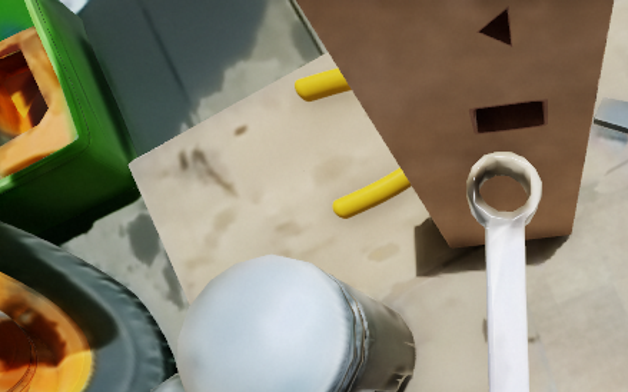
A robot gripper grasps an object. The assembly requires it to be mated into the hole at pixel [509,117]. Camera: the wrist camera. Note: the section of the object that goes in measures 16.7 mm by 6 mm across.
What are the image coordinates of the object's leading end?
(503, 158)

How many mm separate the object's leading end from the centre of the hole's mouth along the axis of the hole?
22.5 mm

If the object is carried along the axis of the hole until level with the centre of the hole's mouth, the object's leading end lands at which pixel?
(495, 73)

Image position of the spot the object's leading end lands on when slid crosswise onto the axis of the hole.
(517, 192)

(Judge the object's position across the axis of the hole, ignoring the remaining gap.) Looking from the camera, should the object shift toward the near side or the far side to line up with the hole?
Far side

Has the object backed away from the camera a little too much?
No

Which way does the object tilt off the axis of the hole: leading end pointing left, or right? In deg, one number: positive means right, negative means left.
+3.8

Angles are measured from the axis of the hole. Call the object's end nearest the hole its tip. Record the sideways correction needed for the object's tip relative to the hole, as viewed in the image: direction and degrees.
Left, 3.8°

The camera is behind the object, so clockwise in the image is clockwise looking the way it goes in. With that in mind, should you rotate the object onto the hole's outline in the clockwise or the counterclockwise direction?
Rotate it in the counterclockwise direction.

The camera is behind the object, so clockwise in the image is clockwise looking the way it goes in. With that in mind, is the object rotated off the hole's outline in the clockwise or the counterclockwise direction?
It's rotated off in the clockwise direction.

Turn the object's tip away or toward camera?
away

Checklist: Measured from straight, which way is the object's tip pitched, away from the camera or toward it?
The tip is pitched 3.2° toward the camera.
